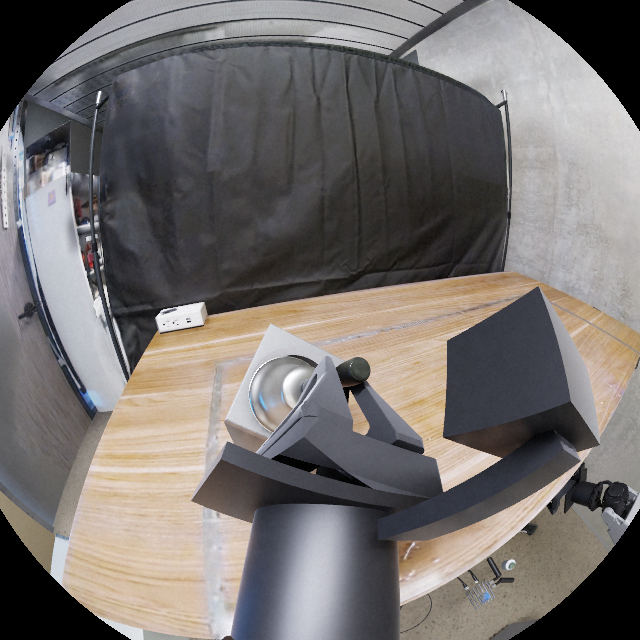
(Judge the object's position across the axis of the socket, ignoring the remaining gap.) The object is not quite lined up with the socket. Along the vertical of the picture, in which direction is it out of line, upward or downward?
Downward

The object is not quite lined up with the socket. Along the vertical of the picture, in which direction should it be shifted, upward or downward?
Upward

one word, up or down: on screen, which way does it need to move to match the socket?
up

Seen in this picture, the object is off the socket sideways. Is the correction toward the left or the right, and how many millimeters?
Toward the right, 11.1 mm

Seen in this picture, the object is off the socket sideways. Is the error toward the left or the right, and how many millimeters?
Toward the left, 11.1 mm

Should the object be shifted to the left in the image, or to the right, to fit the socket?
It should be shifted to the right.

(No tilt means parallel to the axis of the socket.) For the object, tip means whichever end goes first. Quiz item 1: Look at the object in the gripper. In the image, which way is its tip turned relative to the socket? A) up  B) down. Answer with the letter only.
A
